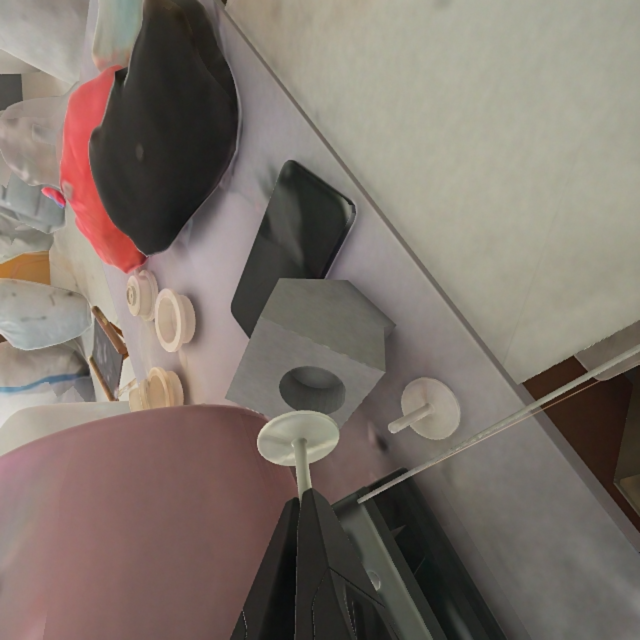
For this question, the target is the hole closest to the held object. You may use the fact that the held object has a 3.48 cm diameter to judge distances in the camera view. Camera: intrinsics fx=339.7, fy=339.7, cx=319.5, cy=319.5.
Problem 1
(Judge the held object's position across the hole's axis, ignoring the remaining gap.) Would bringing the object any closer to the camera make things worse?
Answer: Yes
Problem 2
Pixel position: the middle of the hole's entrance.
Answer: (312, 392)
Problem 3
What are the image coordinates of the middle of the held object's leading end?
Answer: (298, 437)
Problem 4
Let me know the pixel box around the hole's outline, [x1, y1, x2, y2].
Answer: [279, 366, 346, 415]
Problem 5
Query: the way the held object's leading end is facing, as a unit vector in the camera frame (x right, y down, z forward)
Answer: [-0.15, -0.56, 0.81]
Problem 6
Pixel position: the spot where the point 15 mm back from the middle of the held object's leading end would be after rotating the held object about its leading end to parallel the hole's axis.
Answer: (291, 469)
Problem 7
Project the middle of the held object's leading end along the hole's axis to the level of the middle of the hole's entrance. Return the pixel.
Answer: (310, 381)
